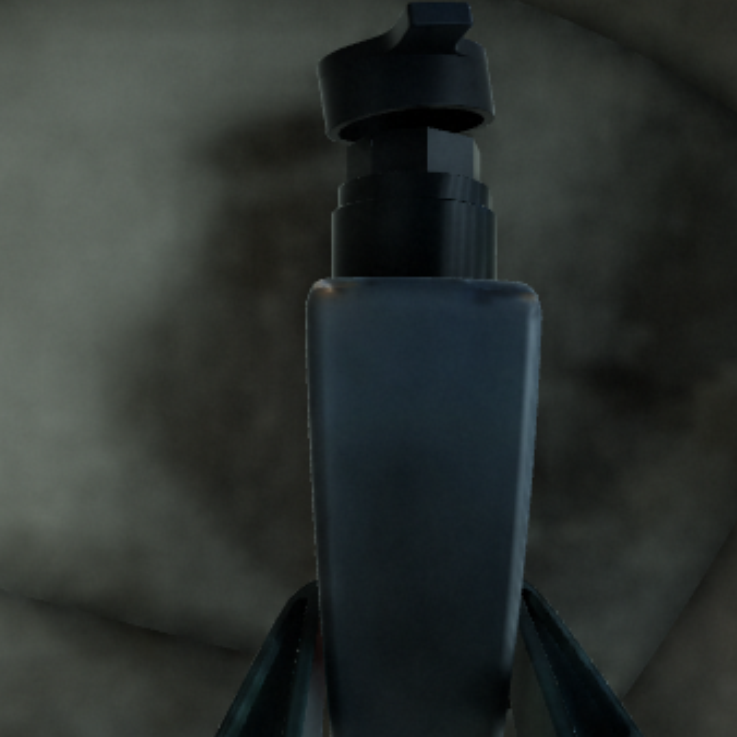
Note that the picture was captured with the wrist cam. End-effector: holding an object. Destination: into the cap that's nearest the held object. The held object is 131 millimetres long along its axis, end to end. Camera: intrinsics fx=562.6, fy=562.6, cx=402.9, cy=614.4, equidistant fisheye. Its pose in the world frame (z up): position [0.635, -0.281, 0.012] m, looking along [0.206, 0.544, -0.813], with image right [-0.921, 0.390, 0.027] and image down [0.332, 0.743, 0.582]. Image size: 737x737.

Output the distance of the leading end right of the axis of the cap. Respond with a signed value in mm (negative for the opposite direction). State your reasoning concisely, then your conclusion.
Leading end at [414, 148], cap at [411, 126]
Gap along the axis ≈ 3.8 mm
Pushed straight in, it lands at [412, 130]
Its miss has a component of 0.5 px right
Scale that way ≈ 5.46 px/mm
Offset = 0.5 / 5.46 = 0.1 mm
Answer: 0.1

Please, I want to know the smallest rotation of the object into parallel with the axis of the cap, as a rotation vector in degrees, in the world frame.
[-7, 2, 7]

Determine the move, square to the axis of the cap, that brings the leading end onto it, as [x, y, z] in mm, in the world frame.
[0.4, -0.1, 4.0]

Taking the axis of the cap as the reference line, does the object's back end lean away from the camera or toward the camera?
toward

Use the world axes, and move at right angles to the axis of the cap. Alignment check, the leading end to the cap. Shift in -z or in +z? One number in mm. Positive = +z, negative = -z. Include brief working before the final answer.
Move right ≈ -0.1 mm, along [-0.96, 0.27, 0.07]
Move away from the camera ≈ -4.0 mm, along [-0.07, 0.02, -1.00]
z: -0.1 × 0.07 + -4.0 × -1.0 = 4.0 mm
Answer: 4.0

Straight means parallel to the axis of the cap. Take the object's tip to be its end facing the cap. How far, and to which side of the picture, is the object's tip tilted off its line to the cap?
7° to the right

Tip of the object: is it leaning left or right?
Right.
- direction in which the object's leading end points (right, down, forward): [0.00, -0.88, -0.48]
